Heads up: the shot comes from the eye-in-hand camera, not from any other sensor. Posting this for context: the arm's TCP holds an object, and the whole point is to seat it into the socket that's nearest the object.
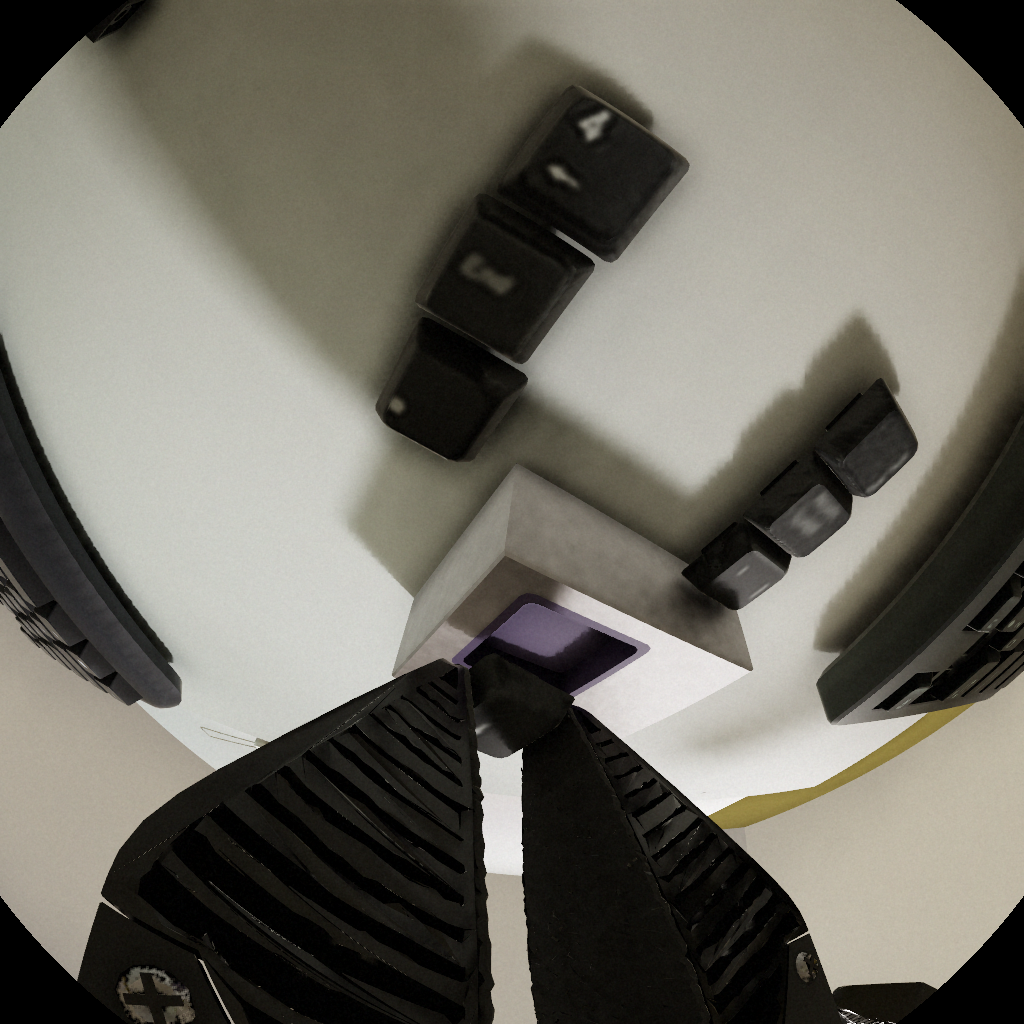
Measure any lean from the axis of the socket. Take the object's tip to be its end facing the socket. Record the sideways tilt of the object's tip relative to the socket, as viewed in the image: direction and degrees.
Left, 7°
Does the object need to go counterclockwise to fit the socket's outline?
Yes
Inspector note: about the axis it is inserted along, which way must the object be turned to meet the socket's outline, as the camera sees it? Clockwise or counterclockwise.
counterclockwise
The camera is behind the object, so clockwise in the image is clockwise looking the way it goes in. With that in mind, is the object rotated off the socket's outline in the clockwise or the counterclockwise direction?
It's rotated off in the clockwise direction.
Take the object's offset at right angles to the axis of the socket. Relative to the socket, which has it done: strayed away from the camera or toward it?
toward
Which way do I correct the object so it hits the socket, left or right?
right
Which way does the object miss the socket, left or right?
left
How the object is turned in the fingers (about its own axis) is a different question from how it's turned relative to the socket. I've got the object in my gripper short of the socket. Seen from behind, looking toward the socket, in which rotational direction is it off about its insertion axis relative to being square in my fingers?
Clockwise
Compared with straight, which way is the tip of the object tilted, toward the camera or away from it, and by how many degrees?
Away from the camera, 12°
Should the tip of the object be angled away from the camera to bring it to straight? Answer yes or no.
no
